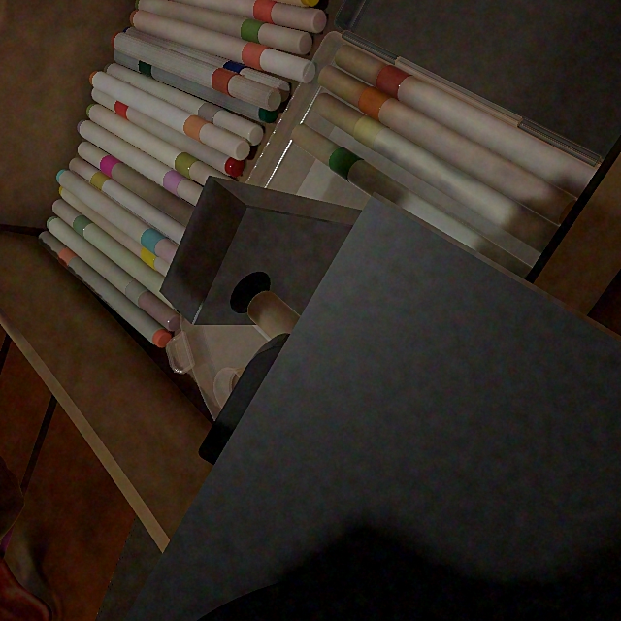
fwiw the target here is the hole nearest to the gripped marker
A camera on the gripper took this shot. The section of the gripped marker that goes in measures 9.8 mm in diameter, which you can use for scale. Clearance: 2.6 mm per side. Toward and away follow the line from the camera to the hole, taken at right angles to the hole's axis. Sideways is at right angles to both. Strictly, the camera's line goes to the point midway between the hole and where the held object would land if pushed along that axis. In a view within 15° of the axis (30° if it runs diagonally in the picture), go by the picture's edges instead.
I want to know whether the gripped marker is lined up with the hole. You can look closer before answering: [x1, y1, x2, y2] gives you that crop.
[140, 220, 300, 380]
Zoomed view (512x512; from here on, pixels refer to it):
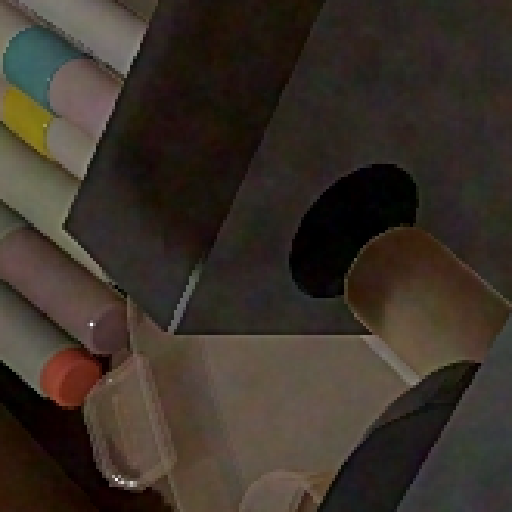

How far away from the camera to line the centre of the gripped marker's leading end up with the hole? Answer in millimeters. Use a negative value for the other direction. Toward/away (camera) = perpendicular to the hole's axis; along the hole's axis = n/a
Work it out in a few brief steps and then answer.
Leading end at (384, 268), hole at (354, 231)
Gap along the axis ≈ 12.5 mm
Pushed straight in, it lands at (302, 193)
Its miss has a component of 64.6 px towards the camera
Scale that way ≈ 6.63 px/mm
Offset = 64.6 / 6.63 = 9.7 mm
Answer: 9.7
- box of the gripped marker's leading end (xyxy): [340, 221, 428, 314]
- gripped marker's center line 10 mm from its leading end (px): (453, 330)
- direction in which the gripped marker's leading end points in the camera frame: [-0.63, -0.54, 0.56]
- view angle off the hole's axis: 53°
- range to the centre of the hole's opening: 20.8 cm
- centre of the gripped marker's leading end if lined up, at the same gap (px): (435, 304)
